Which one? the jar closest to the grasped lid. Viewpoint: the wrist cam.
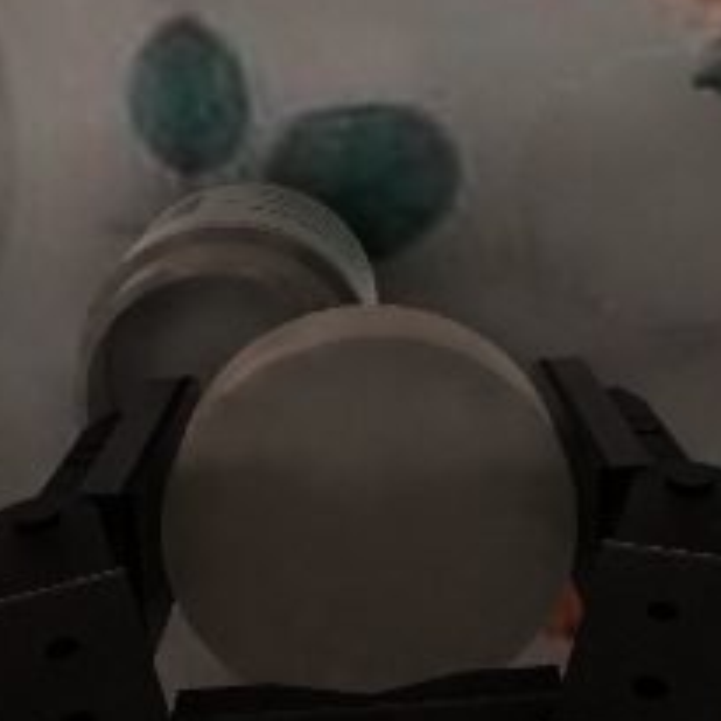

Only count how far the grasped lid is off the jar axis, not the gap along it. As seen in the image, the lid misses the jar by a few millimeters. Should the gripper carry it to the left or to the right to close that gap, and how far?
To the left, 23 mm
